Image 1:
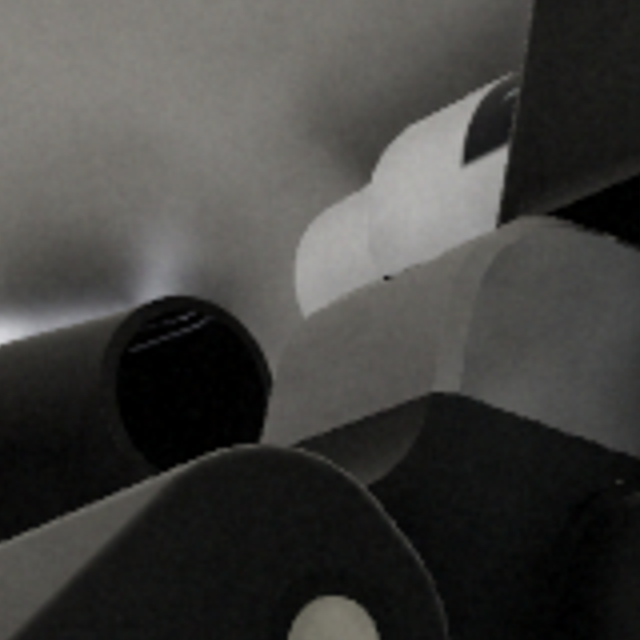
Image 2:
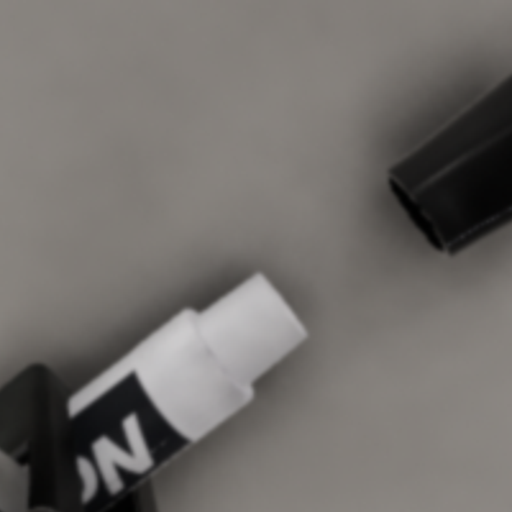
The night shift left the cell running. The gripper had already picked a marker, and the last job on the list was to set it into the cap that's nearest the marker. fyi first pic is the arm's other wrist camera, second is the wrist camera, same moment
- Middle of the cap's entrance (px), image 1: (192, 395)
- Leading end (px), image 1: (369, 285)
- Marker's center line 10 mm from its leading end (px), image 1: (451, 247)
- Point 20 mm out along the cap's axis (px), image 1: (351, 336)
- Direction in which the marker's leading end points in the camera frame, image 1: [-0.65, 0.31, 0.70]
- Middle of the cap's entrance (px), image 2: (415, 214)
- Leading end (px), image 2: (282, 304)
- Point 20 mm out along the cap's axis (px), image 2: (301, 290)
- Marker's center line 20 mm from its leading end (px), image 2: (180, 382)
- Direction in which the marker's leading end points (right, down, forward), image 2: [0.78, -0.62, -0.11]
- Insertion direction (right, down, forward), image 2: [0.82, -0.57, -0.10]
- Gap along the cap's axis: 24 mm
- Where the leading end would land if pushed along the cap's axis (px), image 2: (414, 217)
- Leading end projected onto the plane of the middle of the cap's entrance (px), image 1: (180, 358)
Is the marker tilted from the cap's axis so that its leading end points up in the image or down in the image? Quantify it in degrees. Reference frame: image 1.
2° down
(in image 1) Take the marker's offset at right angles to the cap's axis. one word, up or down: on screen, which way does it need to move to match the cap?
down
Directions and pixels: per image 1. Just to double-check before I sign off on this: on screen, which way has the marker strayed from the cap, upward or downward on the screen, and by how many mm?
Upward, 3 mm
